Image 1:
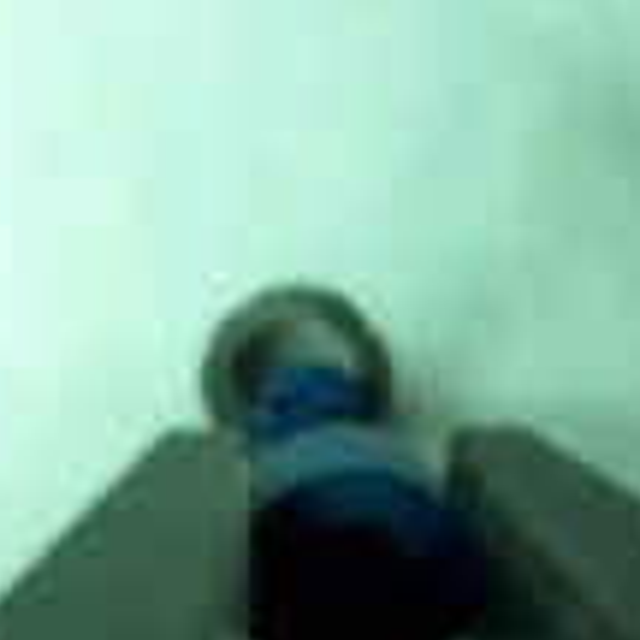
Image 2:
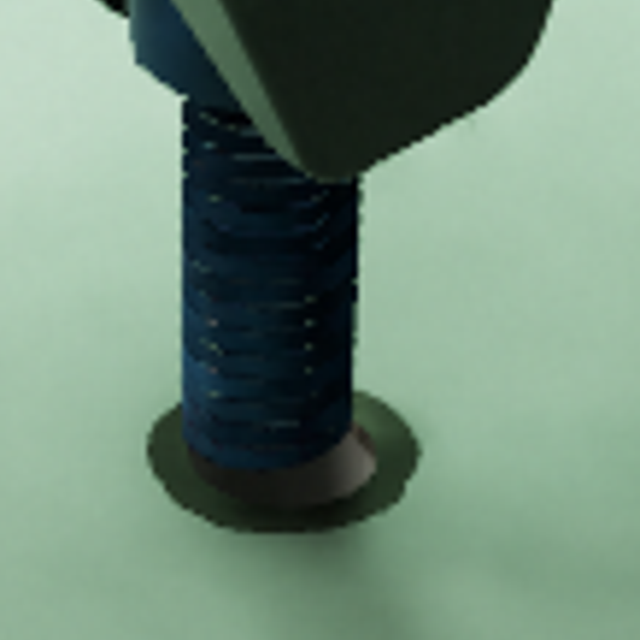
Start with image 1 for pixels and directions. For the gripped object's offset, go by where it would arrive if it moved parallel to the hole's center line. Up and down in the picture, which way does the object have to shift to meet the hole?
Up

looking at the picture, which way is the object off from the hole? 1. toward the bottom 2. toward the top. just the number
1

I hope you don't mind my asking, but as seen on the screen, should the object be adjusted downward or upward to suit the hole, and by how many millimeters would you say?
Upward, 1.7 mm

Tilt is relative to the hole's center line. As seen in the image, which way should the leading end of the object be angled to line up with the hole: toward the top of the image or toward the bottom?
bottom

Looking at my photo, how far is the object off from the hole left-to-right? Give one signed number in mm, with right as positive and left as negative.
+1.0 mm
